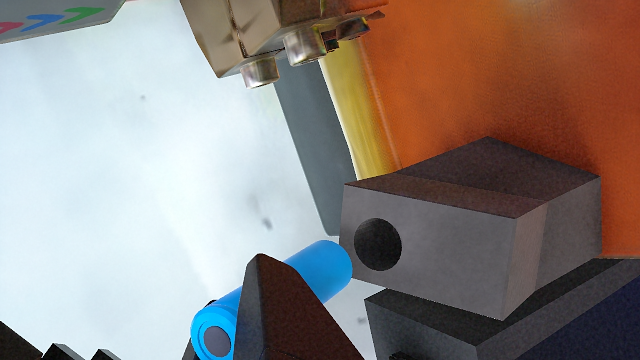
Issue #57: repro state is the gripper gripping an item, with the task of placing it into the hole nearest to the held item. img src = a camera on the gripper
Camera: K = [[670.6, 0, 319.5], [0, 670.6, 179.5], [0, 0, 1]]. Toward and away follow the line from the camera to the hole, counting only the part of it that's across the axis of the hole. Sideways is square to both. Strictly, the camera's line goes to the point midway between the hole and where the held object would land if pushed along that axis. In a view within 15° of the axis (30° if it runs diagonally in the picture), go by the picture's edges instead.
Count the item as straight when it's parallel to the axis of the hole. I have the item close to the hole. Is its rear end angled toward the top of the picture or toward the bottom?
Bottom
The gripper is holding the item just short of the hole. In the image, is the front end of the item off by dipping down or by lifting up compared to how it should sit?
up
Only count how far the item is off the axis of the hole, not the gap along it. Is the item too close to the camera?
No.
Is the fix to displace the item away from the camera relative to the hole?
No
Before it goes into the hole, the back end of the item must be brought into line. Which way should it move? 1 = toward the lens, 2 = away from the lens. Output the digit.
2
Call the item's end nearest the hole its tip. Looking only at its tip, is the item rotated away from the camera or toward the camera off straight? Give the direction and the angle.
Away from the camera, 2°
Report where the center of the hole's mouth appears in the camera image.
(377,244)
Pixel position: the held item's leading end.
(329,265)
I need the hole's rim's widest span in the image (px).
54 px
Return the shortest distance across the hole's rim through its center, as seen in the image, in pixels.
46 px
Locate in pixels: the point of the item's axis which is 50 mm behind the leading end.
(216,342)
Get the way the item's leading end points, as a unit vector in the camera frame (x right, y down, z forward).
[0.46, -0.20, 0.87]
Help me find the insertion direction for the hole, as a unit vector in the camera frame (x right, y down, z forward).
[0.54, -0.11, 0.84]
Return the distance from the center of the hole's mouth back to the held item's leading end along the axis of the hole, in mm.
26 mm
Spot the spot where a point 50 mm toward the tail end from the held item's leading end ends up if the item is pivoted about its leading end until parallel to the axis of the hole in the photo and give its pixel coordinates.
(198,319)
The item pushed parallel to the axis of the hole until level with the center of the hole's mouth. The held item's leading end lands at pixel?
(375,245)
